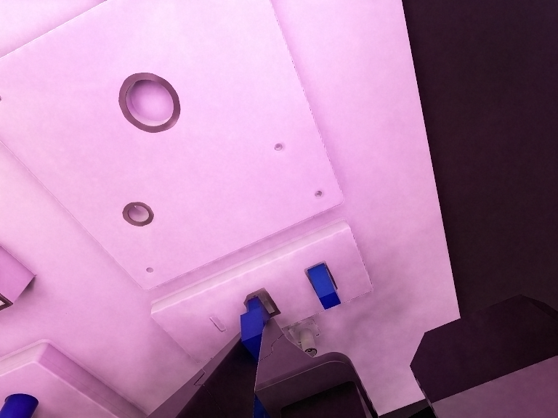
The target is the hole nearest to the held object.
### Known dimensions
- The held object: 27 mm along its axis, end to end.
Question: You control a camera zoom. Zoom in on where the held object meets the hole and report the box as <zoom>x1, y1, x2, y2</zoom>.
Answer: <zoom>200, 270, 300, 370</zoom>
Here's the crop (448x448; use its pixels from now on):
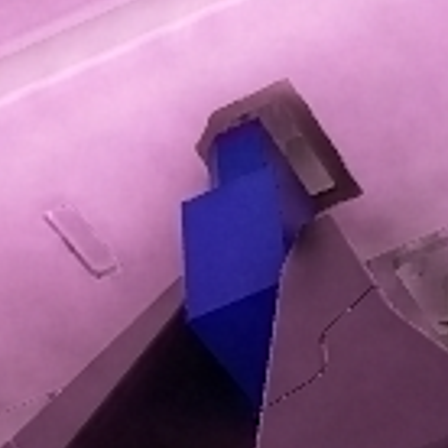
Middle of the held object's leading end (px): (257, 170)
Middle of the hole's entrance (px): (273, 160)
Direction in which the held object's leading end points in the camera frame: [-0.14, -0.49, 0.86]
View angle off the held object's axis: 47°
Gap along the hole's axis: 0.7 mm
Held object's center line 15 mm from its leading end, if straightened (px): (267, 267)
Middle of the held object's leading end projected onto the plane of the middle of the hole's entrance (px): (257, 166)
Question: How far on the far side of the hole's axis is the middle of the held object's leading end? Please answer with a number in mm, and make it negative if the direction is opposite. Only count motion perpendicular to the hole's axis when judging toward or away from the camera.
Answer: 0.5
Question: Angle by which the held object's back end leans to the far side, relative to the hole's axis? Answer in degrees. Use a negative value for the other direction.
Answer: 0
